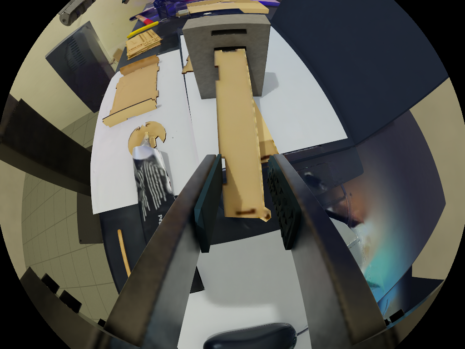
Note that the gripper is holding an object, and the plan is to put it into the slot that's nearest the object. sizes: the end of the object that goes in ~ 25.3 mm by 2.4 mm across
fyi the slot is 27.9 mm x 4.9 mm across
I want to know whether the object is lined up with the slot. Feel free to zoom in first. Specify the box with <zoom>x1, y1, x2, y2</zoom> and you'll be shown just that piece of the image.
<zoom>180, 20, 300, 140</zoom>
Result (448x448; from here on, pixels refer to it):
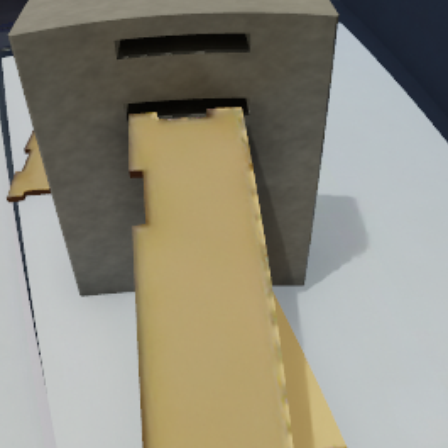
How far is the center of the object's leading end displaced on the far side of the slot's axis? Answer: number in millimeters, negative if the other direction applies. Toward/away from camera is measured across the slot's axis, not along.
0
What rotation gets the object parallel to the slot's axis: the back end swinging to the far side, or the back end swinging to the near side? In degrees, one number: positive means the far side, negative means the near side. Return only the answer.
-12.5
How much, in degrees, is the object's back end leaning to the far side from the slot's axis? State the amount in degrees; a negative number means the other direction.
12.5
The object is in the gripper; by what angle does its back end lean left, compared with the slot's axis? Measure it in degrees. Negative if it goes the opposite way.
-2.0
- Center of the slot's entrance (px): (186, 108)
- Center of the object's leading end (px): (185, 112)
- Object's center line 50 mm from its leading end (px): (201, 289)
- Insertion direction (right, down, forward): [-0.03, -0.95, 0.30]
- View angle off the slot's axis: 28.4 degrees
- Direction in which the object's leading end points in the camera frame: [-0.07, -0.99, 0.09]
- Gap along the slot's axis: 2 mm
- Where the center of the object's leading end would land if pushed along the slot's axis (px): (185, 109)
